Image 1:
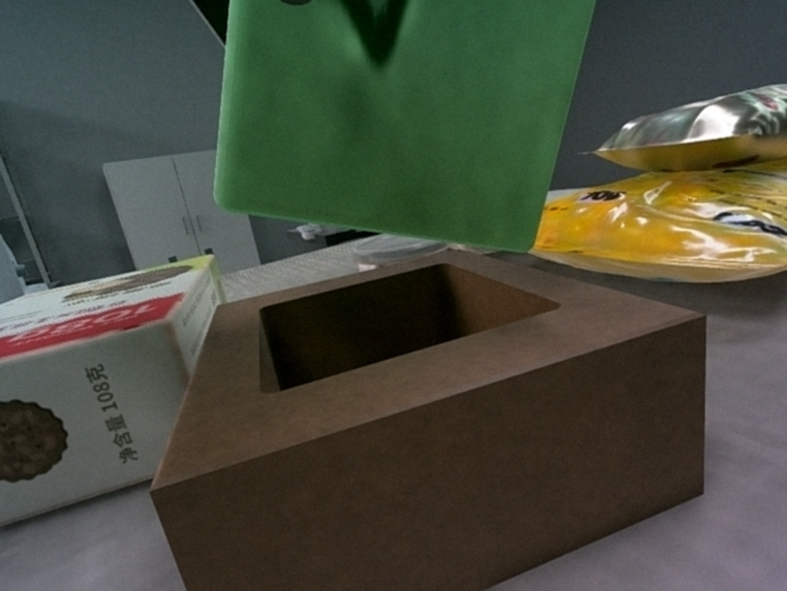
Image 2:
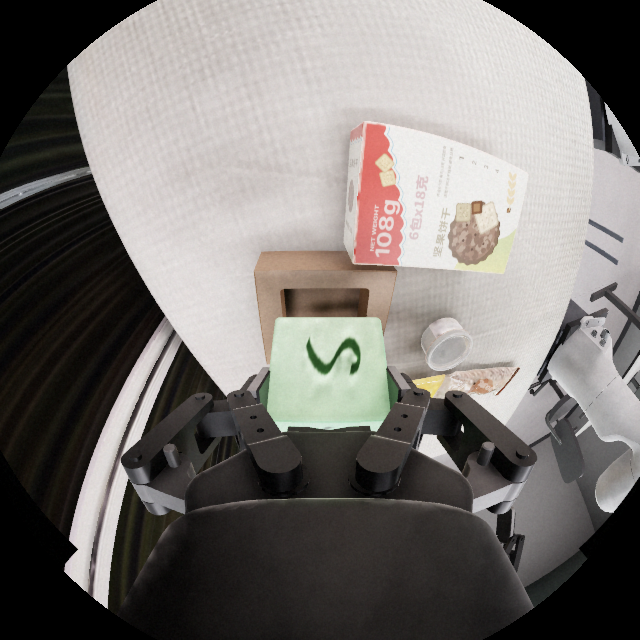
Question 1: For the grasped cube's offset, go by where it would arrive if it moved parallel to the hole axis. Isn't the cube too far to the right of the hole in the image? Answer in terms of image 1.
No

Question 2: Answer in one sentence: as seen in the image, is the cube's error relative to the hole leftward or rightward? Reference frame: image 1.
Its error is leftward.

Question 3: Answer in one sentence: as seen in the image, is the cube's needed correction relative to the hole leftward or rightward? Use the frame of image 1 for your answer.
Its needed correction is rightward.

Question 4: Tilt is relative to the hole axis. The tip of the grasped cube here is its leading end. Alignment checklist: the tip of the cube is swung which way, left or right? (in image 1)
left

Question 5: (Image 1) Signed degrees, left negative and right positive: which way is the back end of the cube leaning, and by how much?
+20°
